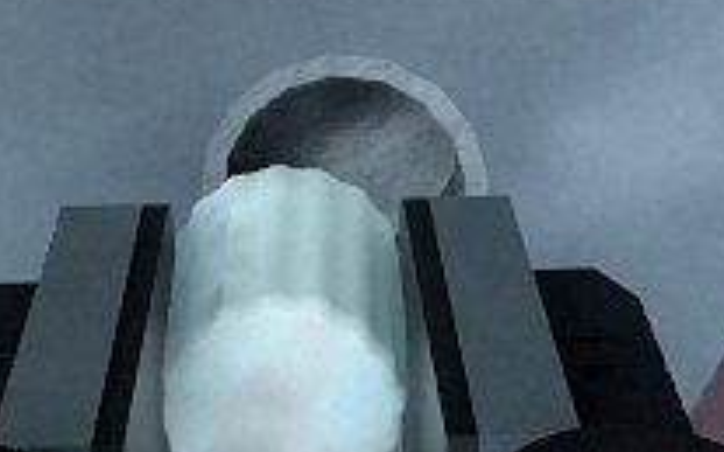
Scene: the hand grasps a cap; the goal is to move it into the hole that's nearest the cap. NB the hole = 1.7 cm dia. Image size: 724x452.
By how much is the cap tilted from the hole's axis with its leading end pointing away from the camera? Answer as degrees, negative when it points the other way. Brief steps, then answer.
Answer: Leading end at [287, 266]
10 mm back along its center line: [284, 340]
If it were straight, that would be at [282, 330]
The difference has a component of 10.4 px farther from the camera
At about 15.07 px/mm, that's 10.4 / 15.07 = 0.7 mm
Its tail end leans asin(0.7 / 10) = 4° that way, so its leading end points closer to the camera
Answer: -4
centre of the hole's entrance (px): [344, 191]
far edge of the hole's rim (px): [339, 305]
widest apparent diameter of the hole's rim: 243 px
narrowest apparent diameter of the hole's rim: 225 px
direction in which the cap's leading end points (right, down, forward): [0.00, -0.30, 0.95]
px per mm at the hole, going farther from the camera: 13.2
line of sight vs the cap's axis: 27 degrees
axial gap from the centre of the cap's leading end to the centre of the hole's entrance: 14.3 mm
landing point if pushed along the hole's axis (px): [292, 187]
